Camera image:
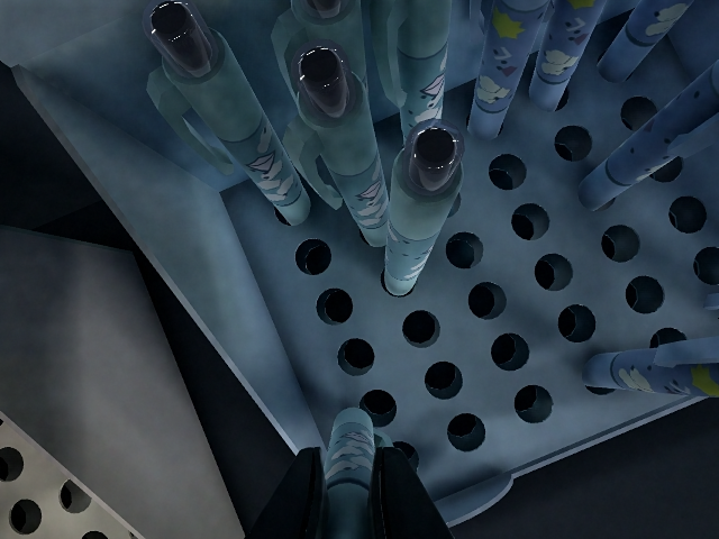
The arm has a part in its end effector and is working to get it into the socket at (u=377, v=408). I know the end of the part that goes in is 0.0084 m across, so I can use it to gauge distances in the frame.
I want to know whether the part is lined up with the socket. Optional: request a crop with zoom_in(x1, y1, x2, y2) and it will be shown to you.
zoom_in(260, 350, 420, 510)
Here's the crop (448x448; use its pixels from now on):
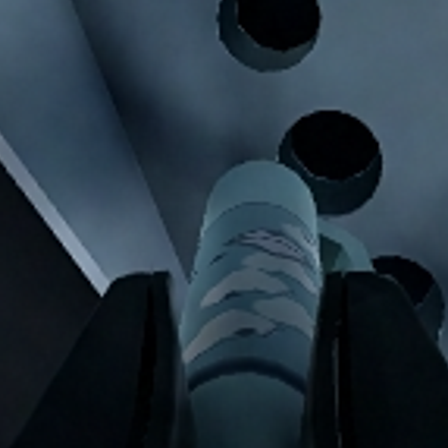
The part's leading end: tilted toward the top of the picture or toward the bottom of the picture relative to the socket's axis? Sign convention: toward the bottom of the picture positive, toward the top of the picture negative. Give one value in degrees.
1
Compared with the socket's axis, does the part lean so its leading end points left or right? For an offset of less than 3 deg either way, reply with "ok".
left
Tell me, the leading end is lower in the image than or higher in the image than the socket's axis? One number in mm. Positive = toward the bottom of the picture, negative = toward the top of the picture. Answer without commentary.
3.3
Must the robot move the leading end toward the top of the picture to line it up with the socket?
yes
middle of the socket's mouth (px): (329, 163)
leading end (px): (262, 194)
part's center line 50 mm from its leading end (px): (254, 300)
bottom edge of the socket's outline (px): (329, 218)
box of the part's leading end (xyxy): [224, 156, 299, 233]
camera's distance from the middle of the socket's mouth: 19.5 cm
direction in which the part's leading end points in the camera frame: [0.00, 0.07, 1.00]
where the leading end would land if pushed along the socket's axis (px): (263, 193)
